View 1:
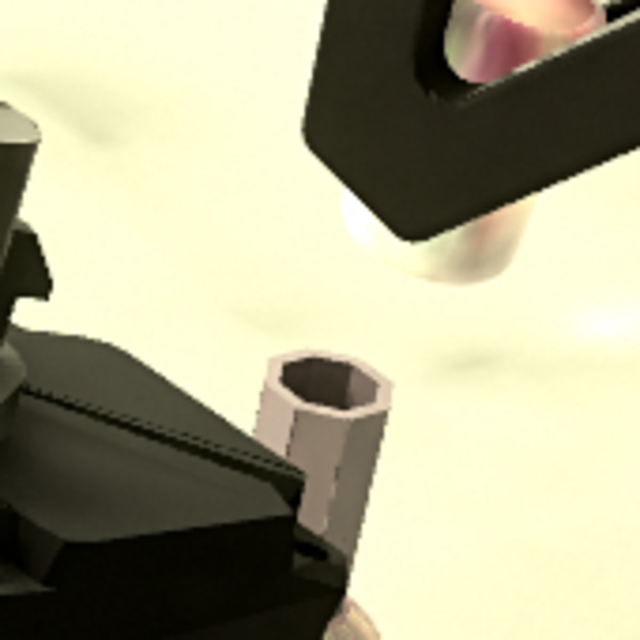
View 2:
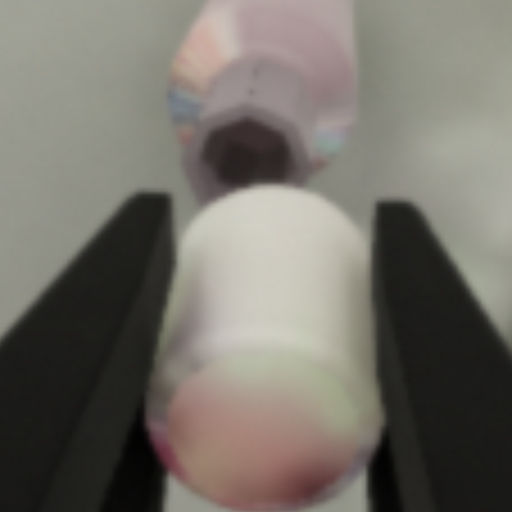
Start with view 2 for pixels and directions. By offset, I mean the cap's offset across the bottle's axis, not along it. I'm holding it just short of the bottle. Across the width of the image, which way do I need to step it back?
To the left.
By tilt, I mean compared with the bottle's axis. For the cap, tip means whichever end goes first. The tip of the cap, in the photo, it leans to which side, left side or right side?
left
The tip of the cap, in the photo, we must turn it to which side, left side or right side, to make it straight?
right
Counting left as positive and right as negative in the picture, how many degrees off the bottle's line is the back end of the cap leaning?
-2°
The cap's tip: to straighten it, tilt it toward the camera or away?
Away, by 7°.
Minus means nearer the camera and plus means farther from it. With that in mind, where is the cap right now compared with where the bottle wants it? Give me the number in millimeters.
+4.1 mm
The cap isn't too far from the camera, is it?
Yes, it is.
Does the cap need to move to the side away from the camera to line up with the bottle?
No
